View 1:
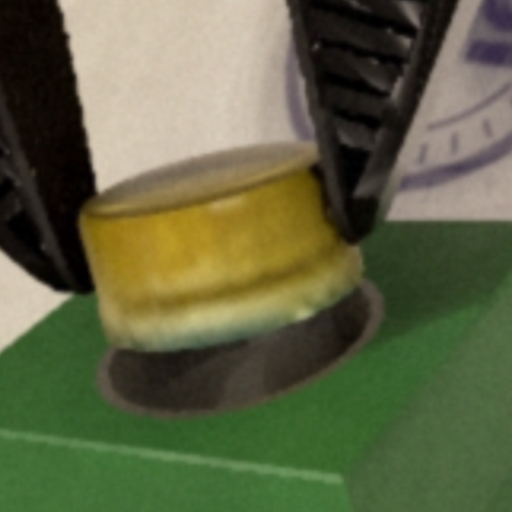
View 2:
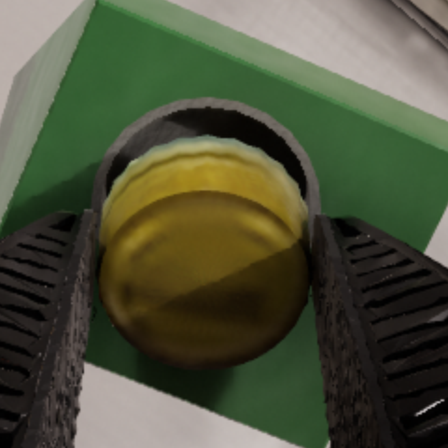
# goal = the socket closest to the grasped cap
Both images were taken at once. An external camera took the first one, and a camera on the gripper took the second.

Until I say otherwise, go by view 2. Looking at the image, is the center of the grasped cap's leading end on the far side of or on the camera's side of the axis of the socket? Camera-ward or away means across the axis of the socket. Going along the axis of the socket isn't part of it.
far side

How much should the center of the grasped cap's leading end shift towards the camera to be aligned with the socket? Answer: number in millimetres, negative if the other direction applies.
2

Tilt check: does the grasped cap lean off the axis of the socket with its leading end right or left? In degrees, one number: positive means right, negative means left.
0

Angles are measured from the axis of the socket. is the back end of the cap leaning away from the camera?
yes

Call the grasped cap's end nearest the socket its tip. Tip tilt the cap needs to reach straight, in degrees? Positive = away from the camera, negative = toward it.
+9°
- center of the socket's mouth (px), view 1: (238, 336)
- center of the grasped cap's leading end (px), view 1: (233, 300)
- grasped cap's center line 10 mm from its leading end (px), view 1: (211, 210)
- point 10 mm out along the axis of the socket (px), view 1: (212, 252)
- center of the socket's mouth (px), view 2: (206, 208)
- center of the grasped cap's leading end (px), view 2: (204, 229)
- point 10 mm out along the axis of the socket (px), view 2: (206, 234)
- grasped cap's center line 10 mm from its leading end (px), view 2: (204, 268)
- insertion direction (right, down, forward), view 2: [-0.02, -0.22, 0.97]
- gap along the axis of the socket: 3 mm
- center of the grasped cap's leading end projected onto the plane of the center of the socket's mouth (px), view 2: (205, 220)
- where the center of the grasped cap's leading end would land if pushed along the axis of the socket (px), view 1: (242, 328)
